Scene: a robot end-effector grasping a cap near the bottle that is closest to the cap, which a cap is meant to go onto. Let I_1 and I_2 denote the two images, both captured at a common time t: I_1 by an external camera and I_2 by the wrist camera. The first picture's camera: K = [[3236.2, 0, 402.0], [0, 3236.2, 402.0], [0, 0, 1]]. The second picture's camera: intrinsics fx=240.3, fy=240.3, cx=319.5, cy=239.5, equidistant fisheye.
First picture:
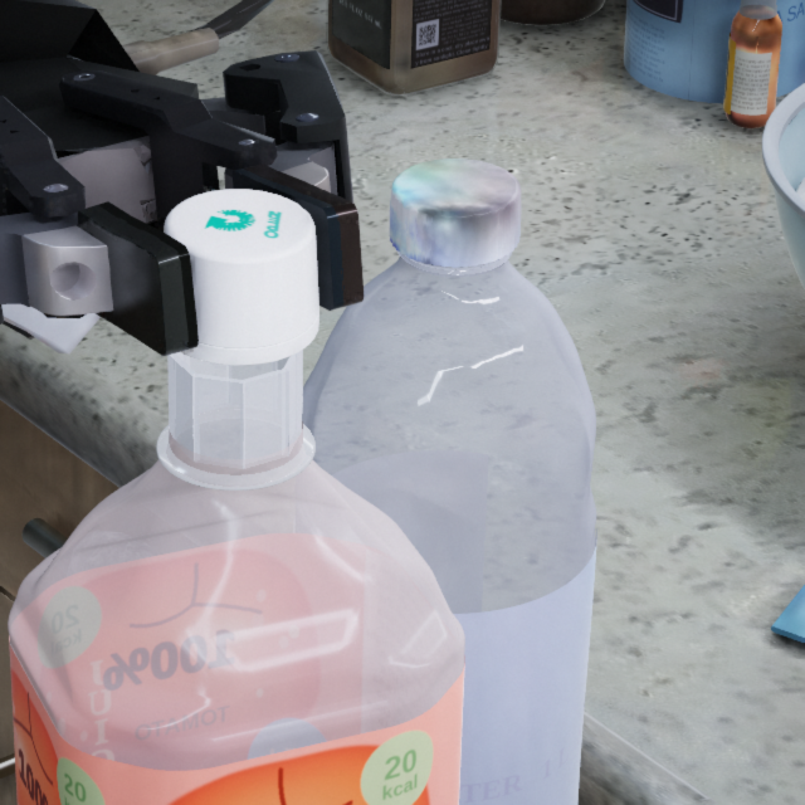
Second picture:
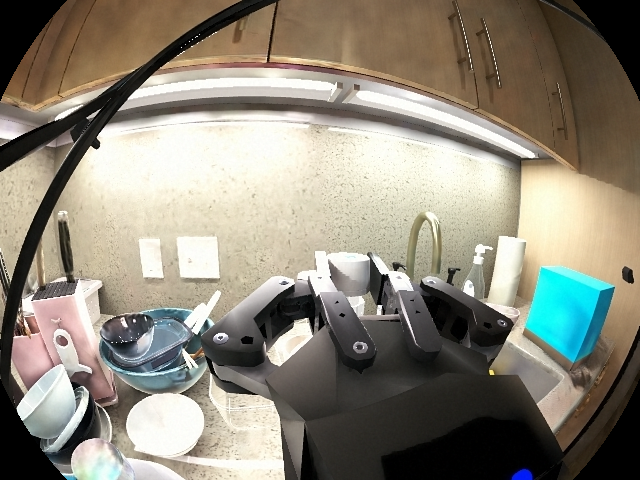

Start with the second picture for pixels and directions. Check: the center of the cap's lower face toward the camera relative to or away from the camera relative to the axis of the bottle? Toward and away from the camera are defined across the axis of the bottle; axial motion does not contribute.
away
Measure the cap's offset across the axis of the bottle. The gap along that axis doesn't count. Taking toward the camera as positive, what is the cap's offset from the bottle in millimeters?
-1.9 mm
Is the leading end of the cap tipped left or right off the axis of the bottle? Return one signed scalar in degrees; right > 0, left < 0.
1
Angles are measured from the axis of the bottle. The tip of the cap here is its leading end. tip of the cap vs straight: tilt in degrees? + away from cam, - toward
-2°
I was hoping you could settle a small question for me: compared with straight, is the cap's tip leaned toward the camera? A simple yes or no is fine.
Yes
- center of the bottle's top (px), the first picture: (235, 350)
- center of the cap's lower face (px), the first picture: (237, 323)
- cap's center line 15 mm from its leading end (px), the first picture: (239, 258)
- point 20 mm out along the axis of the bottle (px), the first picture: (234, 262)
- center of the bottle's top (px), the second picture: (345, 299)
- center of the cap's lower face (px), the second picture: (346, 289)
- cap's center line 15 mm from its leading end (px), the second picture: (347, 268)
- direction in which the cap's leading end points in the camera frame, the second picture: [-0.03, 0.99, 0.12]
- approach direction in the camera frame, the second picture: [-0.04, 0.99, 0.17]
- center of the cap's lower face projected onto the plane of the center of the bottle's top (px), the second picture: (345, 298)
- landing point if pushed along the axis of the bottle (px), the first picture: (237, 354)
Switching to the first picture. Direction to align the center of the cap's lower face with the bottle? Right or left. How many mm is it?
0.5 mm left
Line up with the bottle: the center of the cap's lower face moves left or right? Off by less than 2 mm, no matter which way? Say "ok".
ok
